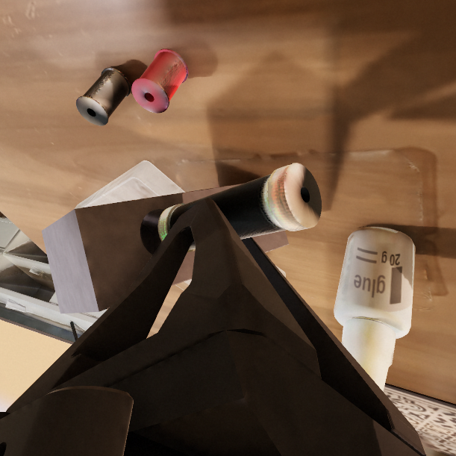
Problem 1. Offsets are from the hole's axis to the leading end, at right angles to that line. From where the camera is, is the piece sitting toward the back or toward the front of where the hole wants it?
back

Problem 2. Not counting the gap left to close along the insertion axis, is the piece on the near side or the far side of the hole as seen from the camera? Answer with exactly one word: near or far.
far

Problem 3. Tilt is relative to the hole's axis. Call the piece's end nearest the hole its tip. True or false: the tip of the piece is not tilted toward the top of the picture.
False

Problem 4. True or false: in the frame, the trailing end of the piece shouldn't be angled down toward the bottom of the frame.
True

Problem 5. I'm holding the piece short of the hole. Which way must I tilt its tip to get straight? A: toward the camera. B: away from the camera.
B

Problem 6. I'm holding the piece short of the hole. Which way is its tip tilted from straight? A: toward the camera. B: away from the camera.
A
